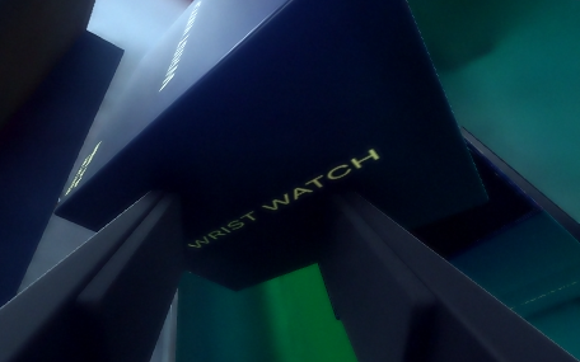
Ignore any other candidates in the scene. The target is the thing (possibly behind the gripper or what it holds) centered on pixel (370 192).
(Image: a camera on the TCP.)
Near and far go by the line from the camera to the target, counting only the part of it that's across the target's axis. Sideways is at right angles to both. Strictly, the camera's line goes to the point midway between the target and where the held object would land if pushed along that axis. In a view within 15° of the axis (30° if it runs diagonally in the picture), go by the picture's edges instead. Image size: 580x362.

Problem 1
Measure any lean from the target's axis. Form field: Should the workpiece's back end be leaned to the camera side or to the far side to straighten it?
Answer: The back end should be leaned 3° to the far side.
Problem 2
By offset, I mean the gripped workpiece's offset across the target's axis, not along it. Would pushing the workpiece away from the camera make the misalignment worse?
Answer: Yes
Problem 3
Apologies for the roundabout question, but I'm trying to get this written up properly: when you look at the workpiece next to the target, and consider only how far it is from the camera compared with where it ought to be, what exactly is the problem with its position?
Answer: It's too far from the camera
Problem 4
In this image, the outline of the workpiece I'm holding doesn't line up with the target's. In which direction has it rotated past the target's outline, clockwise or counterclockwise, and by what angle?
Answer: Clockwise, 7°.
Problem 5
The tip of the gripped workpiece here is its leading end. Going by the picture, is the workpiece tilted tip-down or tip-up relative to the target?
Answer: tip-down
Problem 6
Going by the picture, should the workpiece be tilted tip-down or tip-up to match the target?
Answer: tip-up
